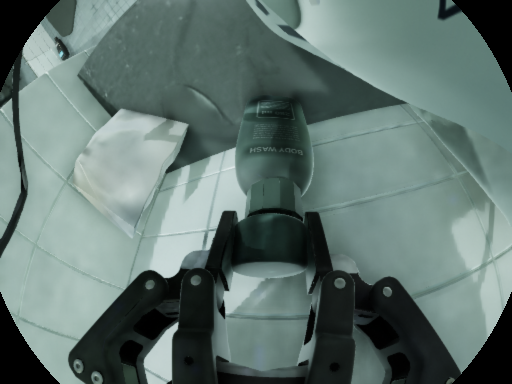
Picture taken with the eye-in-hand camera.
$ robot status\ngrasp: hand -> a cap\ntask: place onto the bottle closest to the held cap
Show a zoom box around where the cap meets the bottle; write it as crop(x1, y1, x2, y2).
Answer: crop(200, 190, 320, 310)
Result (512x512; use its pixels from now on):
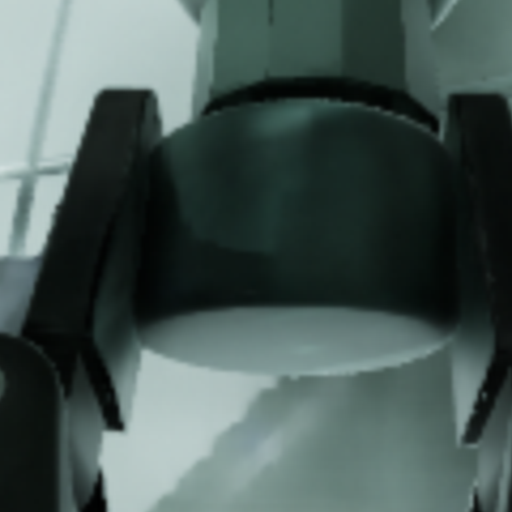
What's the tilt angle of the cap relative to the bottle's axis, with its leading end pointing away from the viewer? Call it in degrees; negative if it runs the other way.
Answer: 1
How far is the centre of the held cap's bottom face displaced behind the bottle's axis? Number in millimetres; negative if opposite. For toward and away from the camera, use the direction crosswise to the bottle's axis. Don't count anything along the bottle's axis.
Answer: -2.4
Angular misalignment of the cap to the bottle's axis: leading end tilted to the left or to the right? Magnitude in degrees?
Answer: 0 degrees
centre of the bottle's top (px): (315, 143)
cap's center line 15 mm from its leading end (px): (299, 278)
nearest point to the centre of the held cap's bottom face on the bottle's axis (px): (315, 173)
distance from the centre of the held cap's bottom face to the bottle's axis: 2.9 mm
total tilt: 1 degree
